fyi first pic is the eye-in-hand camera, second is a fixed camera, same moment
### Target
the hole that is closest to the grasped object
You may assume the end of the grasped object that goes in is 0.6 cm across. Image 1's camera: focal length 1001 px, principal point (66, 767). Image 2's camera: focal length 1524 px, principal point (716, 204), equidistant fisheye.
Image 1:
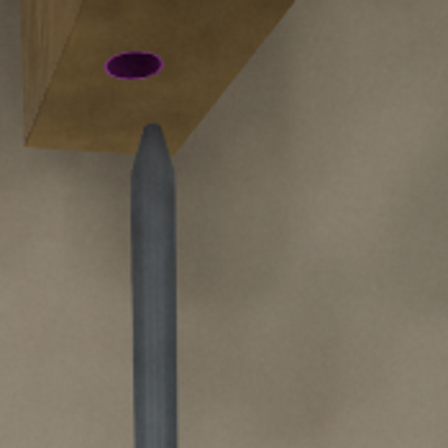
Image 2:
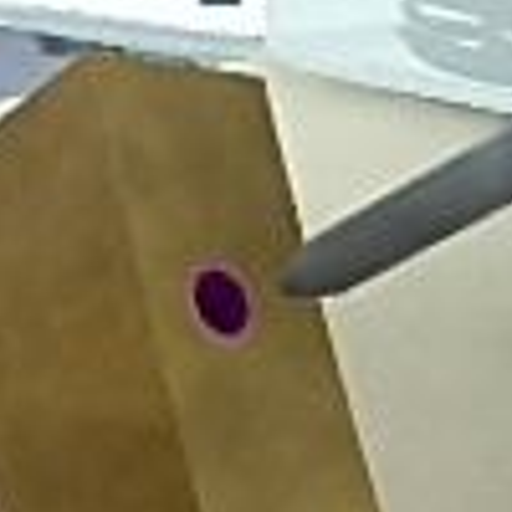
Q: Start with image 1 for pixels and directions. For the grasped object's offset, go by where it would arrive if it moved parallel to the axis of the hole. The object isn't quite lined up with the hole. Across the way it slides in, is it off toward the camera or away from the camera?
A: away
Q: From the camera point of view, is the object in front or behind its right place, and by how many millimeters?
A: Behind, 2 mm
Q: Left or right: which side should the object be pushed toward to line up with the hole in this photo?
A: left
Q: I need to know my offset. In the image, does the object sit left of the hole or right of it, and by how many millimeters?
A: Right of it, 2 mm
